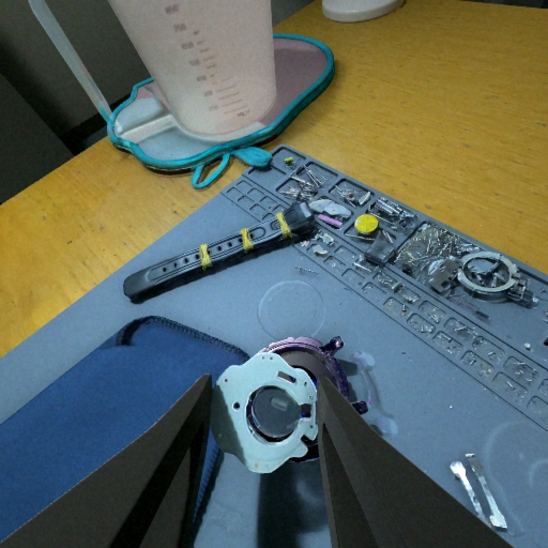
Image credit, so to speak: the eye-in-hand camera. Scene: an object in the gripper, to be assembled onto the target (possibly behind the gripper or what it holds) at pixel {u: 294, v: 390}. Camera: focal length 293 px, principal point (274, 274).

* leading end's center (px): (264, 408)
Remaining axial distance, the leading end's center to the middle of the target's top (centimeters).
Unclear from nearly end-on: roughly 2.40 to 4.00 cm. A side view would help.
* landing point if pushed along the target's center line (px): (279, 417)
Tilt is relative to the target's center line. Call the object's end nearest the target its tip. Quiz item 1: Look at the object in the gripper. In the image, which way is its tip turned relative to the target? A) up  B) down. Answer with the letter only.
A
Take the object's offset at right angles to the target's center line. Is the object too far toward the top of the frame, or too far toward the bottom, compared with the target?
Too far toward the bottom
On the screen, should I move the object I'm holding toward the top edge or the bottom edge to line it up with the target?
top
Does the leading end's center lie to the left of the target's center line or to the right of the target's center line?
left
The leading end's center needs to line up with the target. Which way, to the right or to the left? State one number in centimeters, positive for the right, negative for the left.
0.74
